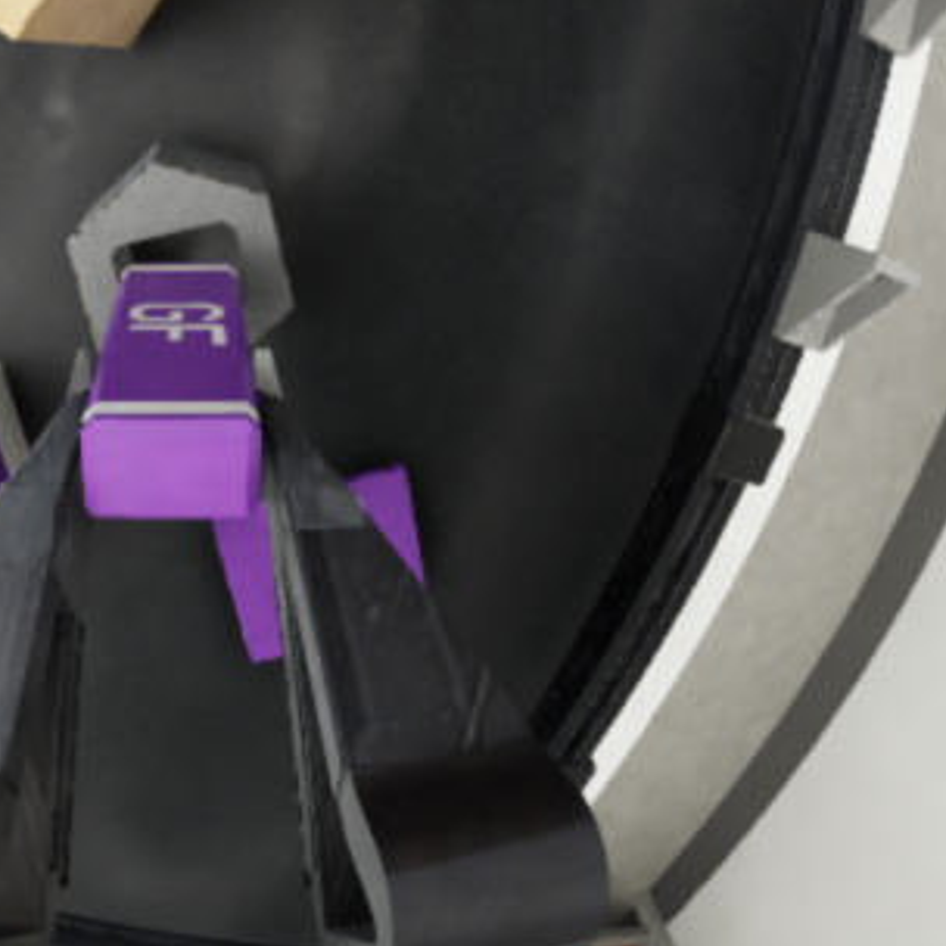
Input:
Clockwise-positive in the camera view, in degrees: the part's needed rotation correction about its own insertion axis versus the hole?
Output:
-13°

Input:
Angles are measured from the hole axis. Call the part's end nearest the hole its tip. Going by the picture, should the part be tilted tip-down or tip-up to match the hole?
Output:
tip-down
